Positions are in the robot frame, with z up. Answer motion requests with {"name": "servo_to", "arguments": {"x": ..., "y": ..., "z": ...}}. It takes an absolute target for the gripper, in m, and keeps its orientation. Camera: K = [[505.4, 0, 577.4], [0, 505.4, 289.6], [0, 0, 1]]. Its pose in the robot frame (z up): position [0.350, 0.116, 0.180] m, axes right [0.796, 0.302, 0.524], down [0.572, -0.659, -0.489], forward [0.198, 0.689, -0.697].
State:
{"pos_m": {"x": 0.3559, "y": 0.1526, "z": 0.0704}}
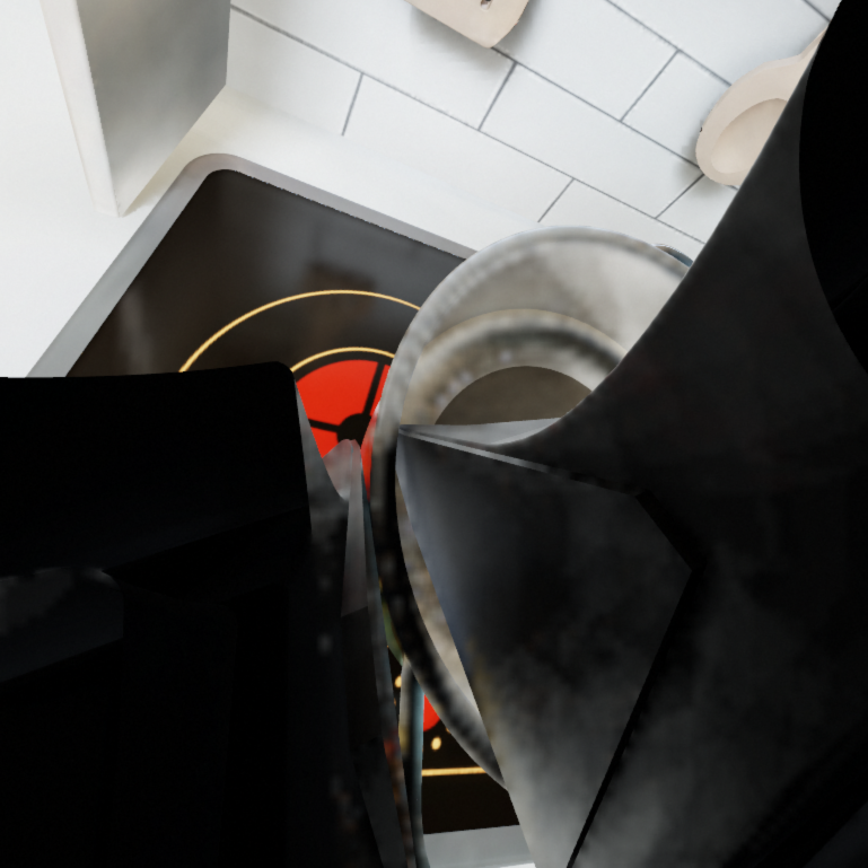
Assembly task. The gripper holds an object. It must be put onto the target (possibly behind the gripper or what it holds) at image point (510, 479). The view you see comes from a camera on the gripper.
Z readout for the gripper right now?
0.0704 m
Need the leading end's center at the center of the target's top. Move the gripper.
{"name": "servo_to", "arguments": {"x": 0.3567, "y": 0.1646, "z": 0.0356}}
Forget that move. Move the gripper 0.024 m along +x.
{"name": "servo_to", "arguments": {"x": 0.3799, "y": 0.1526, "z": 0.0704}}
